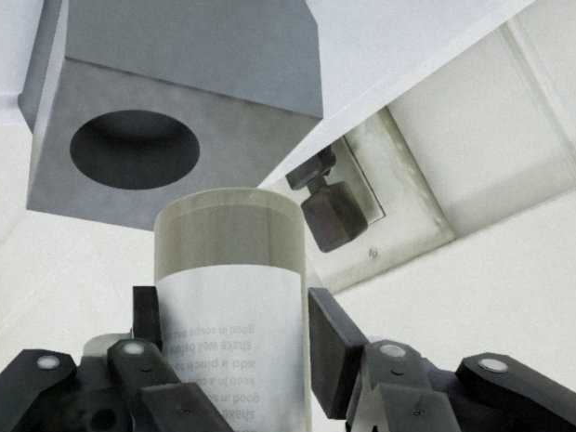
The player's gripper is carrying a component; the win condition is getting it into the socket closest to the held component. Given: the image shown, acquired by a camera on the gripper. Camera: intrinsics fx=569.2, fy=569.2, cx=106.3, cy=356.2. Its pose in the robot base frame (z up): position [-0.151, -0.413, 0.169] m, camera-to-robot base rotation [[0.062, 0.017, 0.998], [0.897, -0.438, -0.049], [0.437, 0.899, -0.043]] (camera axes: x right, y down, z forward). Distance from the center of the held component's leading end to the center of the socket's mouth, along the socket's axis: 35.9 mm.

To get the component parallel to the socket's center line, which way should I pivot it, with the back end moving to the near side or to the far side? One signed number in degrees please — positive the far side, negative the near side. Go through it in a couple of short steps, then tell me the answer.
If it were straight, the component would be seen about 61° from end-on
It's seen about 67° from end-on
Its back end leans 67 - 61 = 6° to the far side, so its leading end points to the near side
Answer: -6

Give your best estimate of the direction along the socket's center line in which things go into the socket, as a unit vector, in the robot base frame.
[0.25, 0.45, -0.86]

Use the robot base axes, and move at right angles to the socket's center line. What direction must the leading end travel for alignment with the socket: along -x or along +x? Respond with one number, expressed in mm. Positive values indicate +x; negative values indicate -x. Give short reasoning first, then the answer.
Move right ≈ -30.0 mm, along [-0.05, 0.89, 0.45]
Move to the far side ≈ 19.0 mm, along [0.97, -0.07, 0.25]
x: -30.0 × -0.05 + 19.0 × 0.97 = 19.9 mm
Answer: 19.9

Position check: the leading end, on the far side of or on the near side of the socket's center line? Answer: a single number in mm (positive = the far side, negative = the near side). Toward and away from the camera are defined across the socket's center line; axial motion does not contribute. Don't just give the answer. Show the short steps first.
Leading end at [227, 217], socket at [134, 154]
Gap along the axis ≈ 35.9 mm
Pushed straight in, it lands at [226, 114]
Its miss has a component of 36.6 px to the near side
Scale that way ≈ 1.93 px/mm
Offset = 36.6 / 1.93 = 19.0 mm
Answer: -19.0

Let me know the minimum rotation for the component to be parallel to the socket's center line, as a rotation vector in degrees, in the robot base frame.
[1, -5, -2]

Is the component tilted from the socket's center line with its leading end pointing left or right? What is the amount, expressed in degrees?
1 deg left

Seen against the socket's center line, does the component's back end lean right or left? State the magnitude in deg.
1 deg right

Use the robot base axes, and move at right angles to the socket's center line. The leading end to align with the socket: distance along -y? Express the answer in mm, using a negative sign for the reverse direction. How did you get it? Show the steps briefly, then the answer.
Move right ≈ -30.0 mm, along [-0.05, 0.89, 0.45]
Move to the far side ≈ 19.0 mm, along [0.97, -0.07, 0.25]
y: -30.0 × 0.89 + 19.0 × -0.07 = -28.0 mm
Answer: 28.0

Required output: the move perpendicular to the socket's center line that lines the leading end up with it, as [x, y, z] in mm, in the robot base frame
[20.0, -28.0, -8.9]

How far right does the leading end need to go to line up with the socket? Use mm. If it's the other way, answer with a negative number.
-30.0

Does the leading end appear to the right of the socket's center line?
yes
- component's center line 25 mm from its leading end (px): [228, 298]
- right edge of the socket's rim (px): [200, 152]
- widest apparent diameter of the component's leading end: 147 px
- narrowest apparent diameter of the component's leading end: 59 px
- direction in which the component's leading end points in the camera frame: [0.02, -0.98, 0.17]
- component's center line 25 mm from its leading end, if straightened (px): [228, 296]
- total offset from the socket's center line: 35.5 mm
